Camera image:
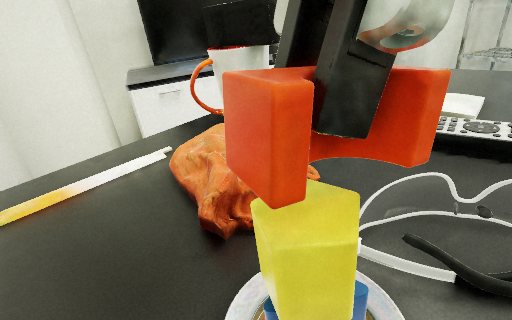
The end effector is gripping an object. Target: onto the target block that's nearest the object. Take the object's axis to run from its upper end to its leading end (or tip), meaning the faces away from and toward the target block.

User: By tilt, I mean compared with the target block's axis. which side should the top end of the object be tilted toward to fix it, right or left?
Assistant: left
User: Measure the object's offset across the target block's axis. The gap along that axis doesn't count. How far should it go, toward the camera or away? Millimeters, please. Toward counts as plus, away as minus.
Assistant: +2.0 mm
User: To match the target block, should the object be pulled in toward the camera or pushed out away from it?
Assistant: Pulled in
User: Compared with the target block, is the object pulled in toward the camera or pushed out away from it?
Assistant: Pushed out
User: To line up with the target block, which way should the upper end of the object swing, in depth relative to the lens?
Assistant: Toward the lens
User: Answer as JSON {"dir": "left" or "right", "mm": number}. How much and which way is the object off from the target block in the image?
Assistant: {"dir": "right", "mm": 7.5}
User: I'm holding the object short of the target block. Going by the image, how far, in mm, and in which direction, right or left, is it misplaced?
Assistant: 7.5 mm, right
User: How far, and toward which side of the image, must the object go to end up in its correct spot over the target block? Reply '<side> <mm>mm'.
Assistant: left 7.5mm
